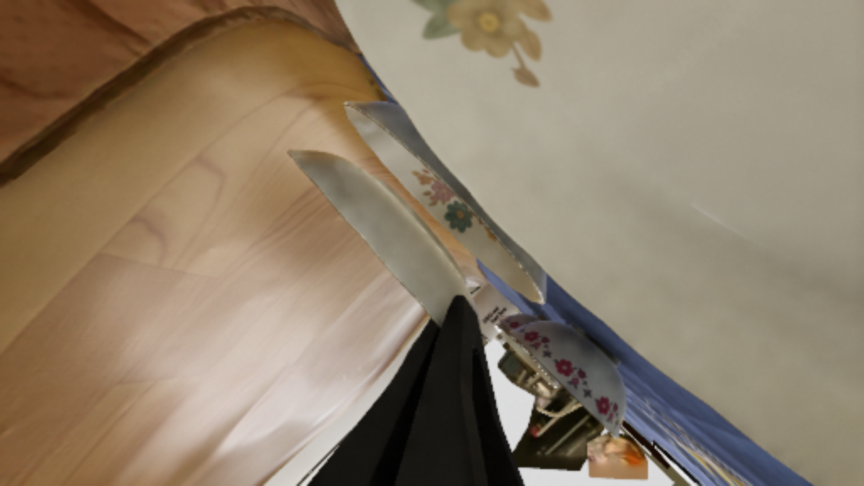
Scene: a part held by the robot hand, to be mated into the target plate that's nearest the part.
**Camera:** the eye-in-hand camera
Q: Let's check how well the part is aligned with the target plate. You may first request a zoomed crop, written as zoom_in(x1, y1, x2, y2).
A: zoom_in(220, 60, 610, 450)
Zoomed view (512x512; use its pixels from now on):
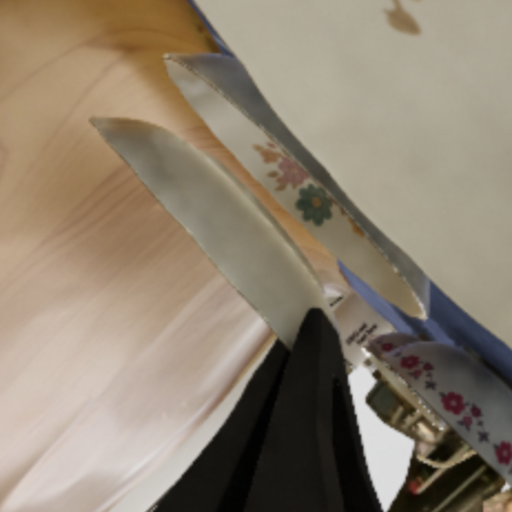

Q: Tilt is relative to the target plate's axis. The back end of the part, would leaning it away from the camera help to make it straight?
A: Yes

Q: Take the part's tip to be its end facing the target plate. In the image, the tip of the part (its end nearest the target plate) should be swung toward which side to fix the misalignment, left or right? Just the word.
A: left

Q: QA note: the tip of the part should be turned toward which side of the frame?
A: Left

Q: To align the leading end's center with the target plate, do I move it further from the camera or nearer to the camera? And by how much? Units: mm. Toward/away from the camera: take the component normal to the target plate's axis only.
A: Can't tell exactly from this view: somewhere between 6.0 mm nearer and 23.0 mm further. A closer look or another angle would help.

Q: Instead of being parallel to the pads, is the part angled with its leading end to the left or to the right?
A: right

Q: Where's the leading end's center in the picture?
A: [261, 224]

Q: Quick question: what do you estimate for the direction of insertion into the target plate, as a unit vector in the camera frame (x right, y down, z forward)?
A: [0.70, -0.71, 0.02]

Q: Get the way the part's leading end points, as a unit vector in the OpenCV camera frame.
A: [0.75, -0.65, 0.14]

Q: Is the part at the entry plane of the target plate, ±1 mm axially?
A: no

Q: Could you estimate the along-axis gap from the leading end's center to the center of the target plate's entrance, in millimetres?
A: 14.0 mm

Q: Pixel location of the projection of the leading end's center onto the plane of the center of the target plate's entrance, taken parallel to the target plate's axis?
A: [290, 194]
